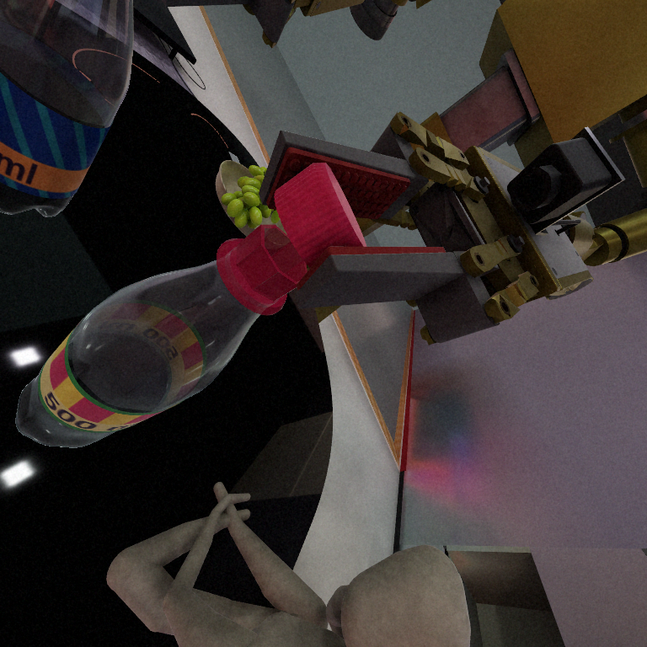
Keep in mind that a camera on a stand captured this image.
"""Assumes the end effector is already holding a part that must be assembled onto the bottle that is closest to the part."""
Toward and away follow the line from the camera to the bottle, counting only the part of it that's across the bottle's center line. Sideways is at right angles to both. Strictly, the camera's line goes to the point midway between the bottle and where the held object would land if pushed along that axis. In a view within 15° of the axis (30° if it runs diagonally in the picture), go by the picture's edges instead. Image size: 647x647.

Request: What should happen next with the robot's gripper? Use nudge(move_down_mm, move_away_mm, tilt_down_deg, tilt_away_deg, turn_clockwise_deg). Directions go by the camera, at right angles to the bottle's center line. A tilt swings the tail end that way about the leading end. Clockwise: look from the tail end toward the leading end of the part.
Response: nudge(1.5, 1.9, -4, -5, 0)
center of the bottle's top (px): (286, 254)
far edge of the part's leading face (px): (312, 229)
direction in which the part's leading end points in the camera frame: [-0.86, 0.38, 0.35]
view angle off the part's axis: 75°
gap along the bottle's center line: 10 mm
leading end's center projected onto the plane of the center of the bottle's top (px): (281, 252)
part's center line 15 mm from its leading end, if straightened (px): (342, 207)
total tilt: 6°
